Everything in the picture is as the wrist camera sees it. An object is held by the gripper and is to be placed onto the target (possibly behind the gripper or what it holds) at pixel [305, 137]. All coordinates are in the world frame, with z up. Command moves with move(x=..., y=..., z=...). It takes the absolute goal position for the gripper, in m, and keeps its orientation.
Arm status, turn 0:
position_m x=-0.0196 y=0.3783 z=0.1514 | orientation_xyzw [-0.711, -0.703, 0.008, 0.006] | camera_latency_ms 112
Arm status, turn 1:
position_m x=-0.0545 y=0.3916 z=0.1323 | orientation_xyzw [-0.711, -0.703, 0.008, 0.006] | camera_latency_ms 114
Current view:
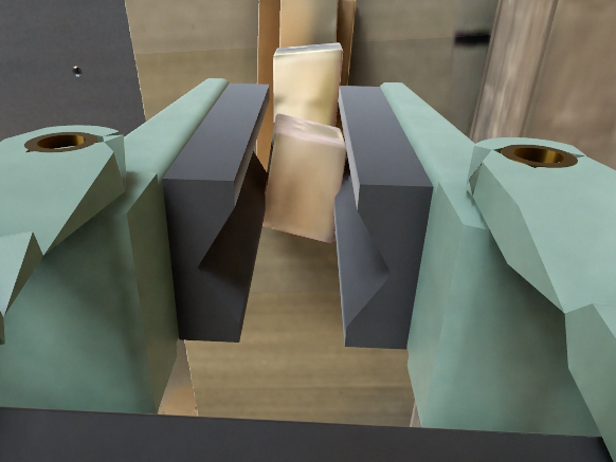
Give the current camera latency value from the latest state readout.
114 ms
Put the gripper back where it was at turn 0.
move(x=-0.0196, y=0.3783, z=0.1514)
